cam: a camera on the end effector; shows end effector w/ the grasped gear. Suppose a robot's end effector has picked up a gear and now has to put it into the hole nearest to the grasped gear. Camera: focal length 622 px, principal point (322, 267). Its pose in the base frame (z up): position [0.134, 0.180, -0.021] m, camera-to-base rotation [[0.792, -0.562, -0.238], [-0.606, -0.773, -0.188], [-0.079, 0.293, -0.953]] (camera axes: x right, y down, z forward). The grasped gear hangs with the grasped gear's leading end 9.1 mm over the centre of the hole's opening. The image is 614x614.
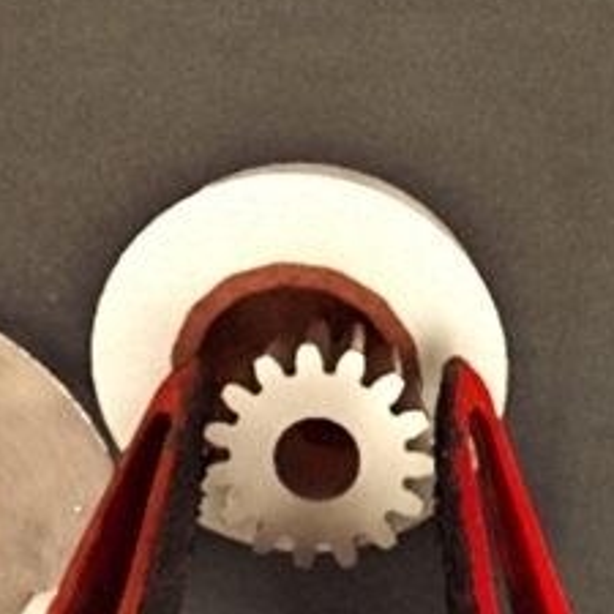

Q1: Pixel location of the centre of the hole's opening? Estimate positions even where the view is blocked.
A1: (294, 382)
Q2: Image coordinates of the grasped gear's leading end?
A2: (325, 413)
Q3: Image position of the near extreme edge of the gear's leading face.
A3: (345, 319)
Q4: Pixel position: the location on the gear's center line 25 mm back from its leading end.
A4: (316, 459)
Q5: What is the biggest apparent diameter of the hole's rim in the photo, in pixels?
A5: 206 px
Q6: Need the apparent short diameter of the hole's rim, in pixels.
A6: 183 px
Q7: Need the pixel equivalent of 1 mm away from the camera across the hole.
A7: 3.8
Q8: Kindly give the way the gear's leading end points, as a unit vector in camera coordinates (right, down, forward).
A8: [0.07, -0.10, 0.99]
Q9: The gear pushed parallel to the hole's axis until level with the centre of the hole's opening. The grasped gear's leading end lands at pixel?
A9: (328, 392)
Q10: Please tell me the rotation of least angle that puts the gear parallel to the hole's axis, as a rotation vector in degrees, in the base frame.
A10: [9, -7, 0]
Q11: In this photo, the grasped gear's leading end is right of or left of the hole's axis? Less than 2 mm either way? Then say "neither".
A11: Right
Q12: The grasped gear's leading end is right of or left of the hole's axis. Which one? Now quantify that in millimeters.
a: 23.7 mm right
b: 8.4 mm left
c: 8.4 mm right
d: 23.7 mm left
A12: c
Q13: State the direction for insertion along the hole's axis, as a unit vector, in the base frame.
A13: [0.00, 0.00, -1.00]
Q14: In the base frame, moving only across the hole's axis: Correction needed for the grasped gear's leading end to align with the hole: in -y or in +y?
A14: +y
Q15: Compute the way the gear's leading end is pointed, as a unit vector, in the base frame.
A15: [-0.13, -0.15, -0.98]
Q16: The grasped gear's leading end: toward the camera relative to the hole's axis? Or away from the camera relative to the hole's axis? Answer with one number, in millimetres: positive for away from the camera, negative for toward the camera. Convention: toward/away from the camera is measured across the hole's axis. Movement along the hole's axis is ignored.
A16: 0.8
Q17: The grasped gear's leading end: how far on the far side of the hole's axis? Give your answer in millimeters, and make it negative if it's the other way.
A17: 0.8
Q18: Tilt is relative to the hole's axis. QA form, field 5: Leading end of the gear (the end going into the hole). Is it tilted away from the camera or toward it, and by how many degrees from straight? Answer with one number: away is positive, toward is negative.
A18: 11.3°
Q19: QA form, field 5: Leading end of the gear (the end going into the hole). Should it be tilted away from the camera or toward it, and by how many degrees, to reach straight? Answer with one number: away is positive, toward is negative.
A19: -11.3°
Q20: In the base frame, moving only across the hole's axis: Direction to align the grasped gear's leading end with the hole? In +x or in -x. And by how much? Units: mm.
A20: -x, 5.0 mm
